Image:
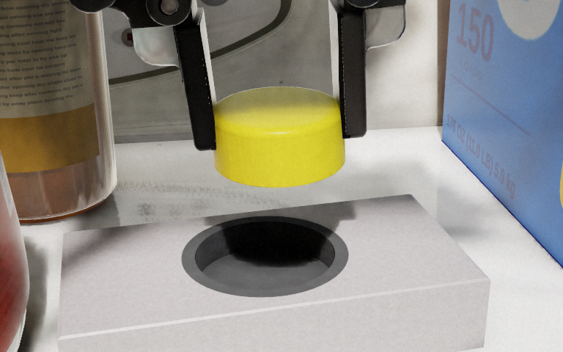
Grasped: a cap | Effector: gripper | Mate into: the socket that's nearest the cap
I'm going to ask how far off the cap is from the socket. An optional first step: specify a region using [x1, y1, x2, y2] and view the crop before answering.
[110, 42, 420, 352]
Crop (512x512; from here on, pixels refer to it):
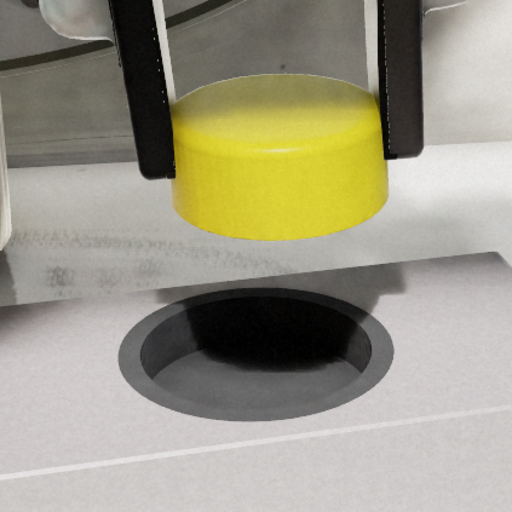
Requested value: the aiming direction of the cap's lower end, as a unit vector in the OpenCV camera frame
[0.03, 0.90, 0.43]
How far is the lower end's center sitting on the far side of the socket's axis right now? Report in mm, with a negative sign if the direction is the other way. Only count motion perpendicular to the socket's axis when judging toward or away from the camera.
4
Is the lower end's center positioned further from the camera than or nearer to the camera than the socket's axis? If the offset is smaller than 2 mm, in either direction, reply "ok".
further
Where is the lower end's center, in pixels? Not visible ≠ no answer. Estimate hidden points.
(279, 193)
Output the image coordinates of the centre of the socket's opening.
(256, 348)
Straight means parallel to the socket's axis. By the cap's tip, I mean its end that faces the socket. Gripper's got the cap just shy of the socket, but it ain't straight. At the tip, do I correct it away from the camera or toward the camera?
Toward
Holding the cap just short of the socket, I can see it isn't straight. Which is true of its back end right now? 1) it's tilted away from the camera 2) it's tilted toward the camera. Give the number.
2
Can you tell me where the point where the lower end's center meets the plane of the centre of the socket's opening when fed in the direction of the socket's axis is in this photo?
(282, 337)
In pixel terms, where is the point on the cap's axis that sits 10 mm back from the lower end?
(278, 143)
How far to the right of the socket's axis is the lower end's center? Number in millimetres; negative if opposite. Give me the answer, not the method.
5
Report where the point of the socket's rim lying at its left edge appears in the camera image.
(140, 350)
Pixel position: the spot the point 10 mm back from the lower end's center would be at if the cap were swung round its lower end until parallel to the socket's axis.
(279, 142)
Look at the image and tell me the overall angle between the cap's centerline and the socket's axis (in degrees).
2°
